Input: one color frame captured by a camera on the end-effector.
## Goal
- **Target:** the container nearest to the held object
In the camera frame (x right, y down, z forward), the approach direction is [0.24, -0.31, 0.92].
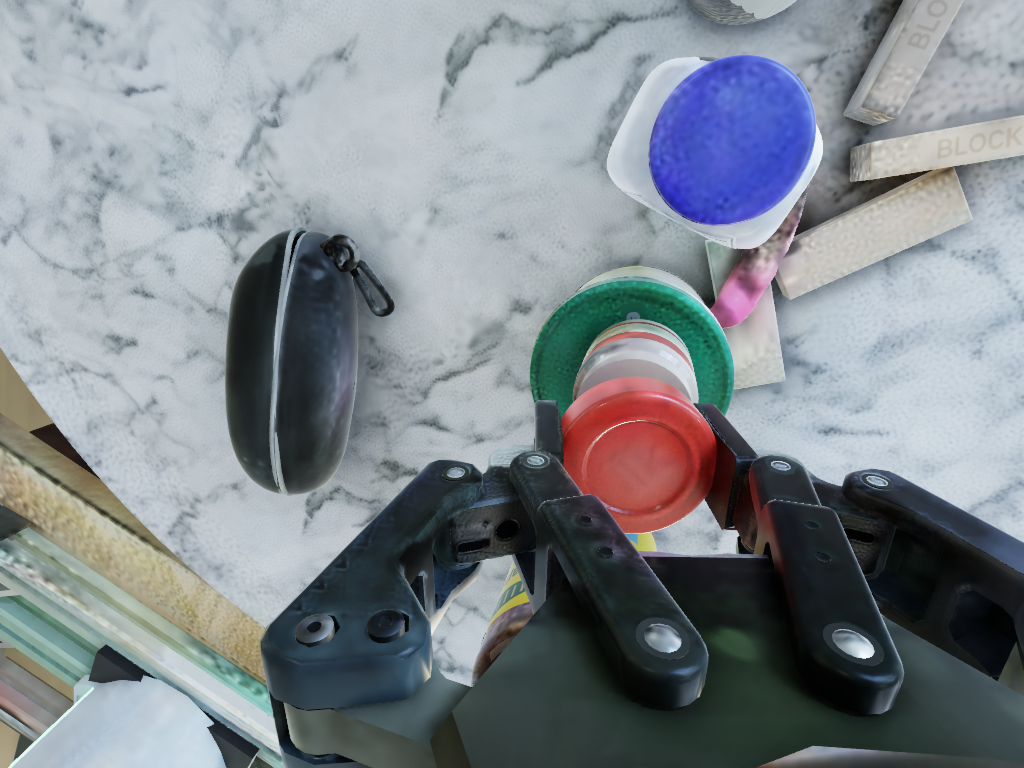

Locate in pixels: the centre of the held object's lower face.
(628, 445)

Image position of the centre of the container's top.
(632, 414)

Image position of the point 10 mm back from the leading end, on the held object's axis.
(635, 462)

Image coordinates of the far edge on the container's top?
(627, 467)

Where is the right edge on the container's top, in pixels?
(693, 421)

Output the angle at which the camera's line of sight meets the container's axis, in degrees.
21 deg

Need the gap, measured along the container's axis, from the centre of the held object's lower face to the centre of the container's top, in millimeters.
25.8 mm

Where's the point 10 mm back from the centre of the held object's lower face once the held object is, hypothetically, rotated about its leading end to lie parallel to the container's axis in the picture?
(627, 460)

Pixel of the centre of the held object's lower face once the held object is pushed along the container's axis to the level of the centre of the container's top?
(632, 414)

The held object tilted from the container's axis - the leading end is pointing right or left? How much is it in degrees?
Left, 12 deg

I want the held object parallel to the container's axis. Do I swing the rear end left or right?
Left
